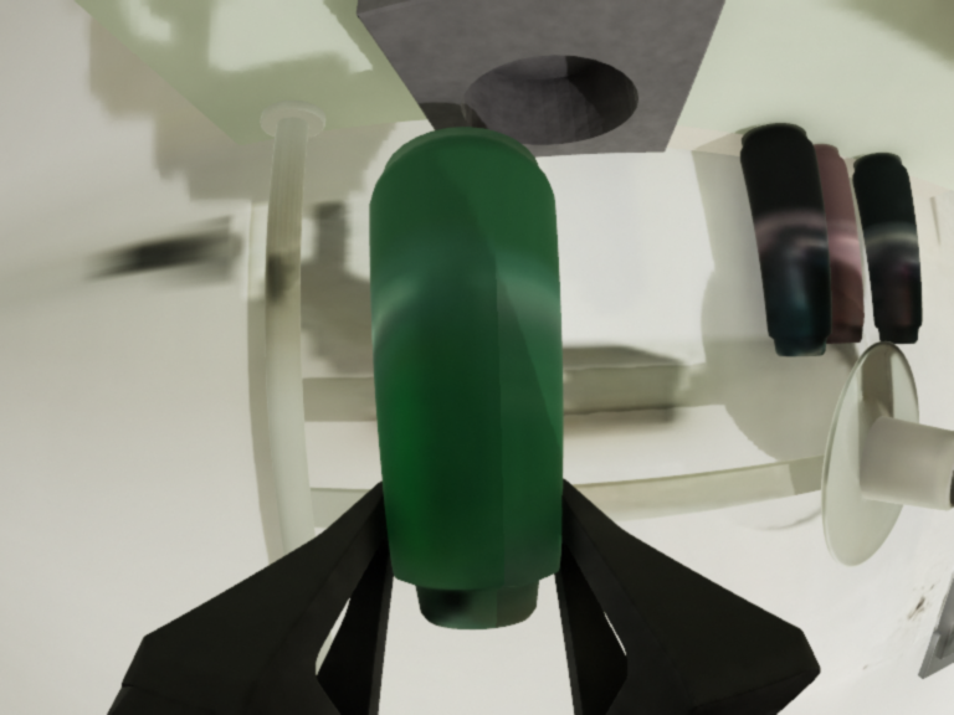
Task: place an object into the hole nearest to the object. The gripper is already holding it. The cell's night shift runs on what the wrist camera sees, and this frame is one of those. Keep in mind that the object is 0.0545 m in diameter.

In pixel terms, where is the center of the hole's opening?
(550, 107)

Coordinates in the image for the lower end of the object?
(461, 184)

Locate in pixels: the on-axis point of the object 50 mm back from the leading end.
(466, 334)

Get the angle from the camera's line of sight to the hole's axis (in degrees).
59.0°

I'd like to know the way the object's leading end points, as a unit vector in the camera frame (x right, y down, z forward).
[-0.04, -0.95, 0.32]

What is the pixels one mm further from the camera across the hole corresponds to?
1.6

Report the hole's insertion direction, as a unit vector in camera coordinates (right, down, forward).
[-0.04, -1.00, 0.00]

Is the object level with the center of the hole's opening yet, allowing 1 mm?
No

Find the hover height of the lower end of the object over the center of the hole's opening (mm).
24.6 mm

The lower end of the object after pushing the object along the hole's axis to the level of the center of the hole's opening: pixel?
(459, 116)

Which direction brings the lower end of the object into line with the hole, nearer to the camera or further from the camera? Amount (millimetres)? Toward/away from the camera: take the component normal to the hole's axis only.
Nearer, 3.0 mm

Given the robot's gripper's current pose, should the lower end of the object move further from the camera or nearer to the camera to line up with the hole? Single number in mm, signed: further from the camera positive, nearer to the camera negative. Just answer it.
-3.0

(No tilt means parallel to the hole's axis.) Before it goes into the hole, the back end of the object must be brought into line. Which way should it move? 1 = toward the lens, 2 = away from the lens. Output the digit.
2

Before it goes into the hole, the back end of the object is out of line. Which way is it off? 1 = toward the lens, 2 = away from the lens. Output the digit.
1

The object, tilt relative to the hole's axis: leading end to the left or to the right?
Left
